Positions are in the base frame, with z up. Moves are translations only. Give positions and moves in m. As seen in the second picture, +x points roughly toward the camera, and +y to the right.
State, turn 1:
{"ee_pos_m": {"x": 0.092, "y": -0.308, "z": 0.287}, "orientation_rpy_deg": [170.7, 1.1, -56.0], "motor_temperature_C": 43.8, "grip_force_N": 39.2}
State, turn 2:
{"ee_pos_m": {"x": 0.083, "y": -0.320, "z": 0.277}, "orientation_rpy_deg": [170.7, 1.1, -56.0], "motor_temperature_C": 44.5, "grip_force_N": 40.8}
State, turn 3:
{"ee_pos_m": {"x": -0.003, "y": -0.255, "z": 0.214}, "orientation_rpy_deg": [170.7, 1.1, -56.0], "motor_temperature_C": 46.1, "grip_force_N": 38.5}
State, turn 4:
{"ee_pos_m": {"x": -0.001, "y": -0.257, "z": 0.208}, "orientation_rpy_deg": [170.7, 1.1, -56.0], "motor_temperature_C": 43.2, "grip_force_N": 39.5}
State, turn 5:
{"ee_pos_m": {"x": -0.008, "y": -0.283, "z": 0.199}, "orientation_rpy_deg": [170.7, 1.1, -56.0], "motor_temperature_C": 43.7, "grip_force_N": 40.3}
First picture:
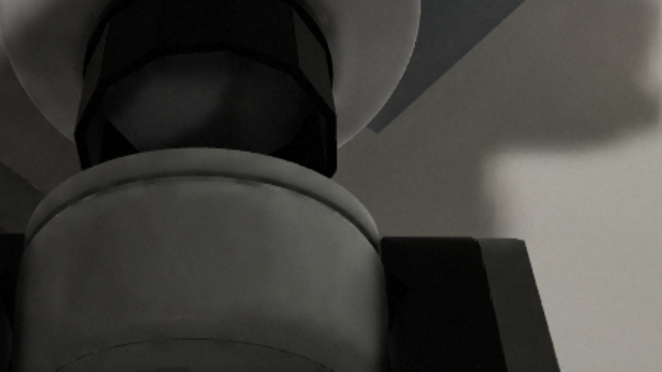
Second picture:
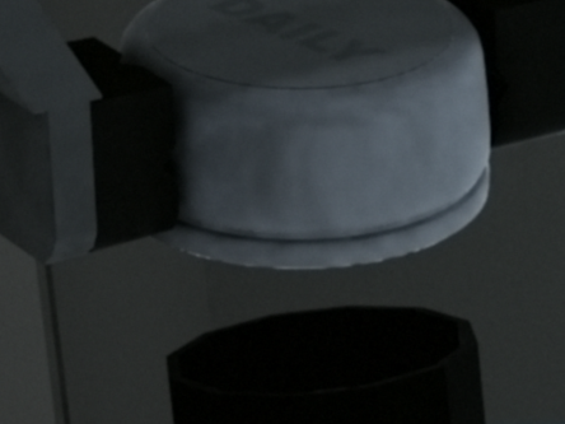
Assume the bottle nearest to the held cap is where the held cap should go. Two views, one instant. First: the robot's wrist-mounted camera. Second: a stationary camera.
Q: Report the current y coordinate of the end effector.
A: -0.283
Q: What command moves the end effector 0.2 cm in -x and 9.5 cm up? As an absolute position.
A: {"x": -0.010, "y": -0.283, "z": 0.294}
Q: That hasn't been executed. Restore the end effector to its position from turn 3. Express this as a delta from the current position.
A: {"x": 0.005, "y": 0.028, "z": 0.015}
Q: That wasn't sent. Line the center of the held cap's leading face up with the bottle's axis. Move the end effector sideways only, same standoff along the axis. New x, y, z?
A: {"x": -0.008, "y": -0.283, "z": 0.199}
